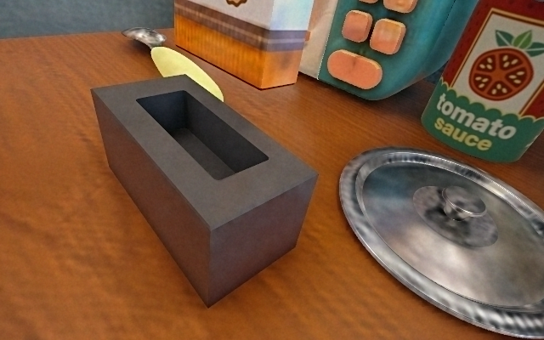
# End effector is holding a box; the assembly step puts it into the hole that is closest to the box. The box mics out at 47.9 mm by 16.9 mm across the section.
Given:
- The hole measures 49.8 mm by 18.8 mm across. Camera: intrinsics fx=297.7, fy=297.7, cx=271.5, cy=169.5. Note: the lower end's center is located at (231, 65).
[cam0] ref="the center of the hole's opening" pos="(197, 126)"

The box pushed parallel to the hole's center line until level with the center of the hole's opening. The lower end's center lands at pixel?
(229, 97)
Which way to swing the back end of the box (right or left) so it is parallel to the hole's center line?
left
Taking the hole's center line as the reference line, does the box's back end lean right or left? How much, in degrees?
right, 2°
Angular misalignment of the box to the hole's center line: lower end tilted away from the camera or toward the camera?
toward
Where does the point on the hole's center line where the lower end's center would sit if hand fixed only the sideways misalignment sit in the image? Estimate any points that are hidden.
(197, 89)
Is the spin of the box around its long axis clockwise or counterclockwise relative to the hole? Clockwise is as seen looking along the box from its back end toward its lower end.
counterclockwise
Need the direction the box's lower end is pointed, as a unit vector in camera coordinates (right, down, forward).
[-0.17, 0.81, 0.56]
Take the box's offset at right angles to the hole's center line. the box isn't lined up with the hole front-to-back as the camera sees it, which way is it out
back, away from the camera
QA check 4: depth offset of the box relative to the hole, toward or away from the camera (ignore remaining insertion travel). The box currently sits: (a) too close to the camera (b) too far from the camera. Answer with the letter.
b
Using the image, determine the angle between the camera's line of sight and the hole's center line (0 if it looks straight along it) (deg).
58°
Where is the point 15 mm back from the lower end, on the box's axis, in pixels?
(235, 18)
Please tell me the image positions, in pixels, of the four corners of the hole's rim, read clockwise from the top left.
(134, 99), (184, 89), (271, 158), (216, 181)
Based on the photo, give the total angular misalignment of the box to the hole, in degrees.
4°
